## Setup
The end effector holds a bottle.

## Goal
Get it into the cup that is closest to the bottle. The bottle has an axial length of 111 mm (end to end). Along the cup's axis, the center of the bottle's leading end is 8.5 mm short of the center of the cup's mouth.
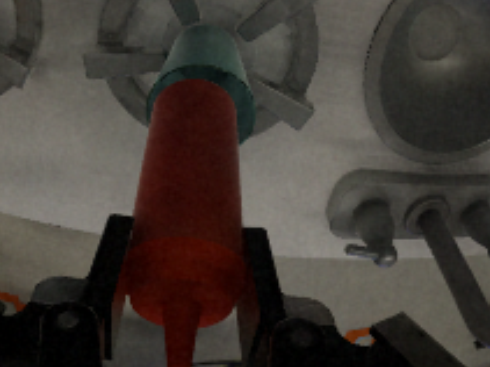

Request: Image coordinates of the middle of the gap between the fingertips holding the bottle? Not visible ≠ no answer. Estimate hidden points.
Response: (184, 246)
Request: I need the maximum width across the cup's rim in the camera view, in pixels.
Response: 106 px
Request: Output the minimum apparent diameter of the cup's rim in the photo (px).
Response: 89 px
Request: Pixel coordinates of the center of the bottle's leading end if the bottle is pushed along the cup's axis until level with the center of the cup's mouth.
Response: (195, 103)
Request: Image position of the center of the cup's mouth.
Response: (200, 114)
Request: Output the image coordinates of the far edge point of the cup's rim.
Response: (197, 157)
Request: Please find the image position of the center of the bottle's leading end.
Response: (194, 113)
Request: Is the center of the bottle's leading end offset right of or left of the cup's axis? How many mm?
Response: Left, 2.7 mm
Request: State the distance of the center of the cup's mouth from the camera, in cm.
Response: 19.9 cm
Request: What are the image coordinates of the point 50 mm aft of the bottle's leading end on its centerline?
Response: (189, 197)
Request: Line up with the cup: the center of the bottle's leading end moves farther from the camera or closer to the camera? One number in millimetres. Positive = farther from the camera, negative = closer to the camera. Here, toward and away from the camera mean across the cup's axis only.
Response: +5.4
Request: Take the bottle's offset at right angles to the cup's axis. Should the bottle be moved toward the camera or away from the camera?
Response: away from the camera
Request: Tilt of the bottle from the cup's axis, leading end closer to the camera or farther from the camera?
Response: Closer
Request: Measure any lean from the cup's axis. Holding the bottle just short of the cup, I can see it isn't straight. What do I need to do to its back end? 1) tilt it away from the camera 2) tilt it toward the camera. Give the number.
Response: 2
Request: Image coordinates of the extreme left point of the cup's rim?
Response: (147, 110)
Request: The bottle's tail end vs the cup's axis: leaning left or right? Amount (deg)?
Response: Right, 0.5 deg
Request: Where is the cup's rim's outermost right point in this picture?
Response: (253, 117)
